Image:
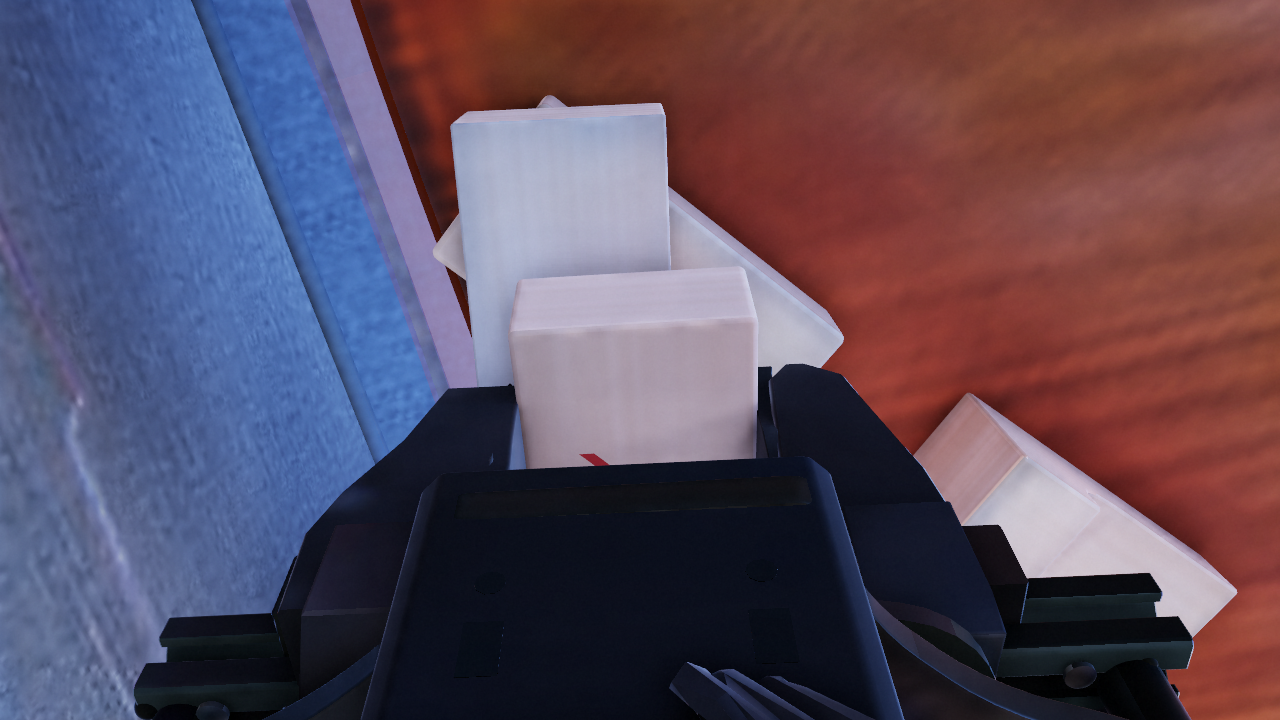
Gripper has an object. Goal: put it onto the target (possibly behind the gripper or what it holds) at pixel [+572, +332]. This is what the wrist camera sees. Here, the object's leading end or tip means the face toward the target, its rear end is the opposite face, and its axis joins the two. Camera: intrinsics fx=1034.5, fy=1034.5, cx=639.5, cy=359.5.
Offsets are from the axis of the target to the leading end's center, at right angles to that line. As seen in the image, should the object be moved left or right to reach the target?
Left
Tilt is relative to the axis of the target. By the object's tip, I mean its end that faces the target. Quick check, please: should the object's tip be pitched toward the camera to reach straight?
No
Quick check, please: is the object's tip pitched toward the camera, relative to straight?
Yes
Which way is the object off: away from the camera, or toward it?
away
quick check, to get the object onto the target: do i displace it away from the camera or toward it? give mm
toward the camera, 16.6 mm
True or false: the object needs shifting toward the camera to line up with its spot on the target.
True
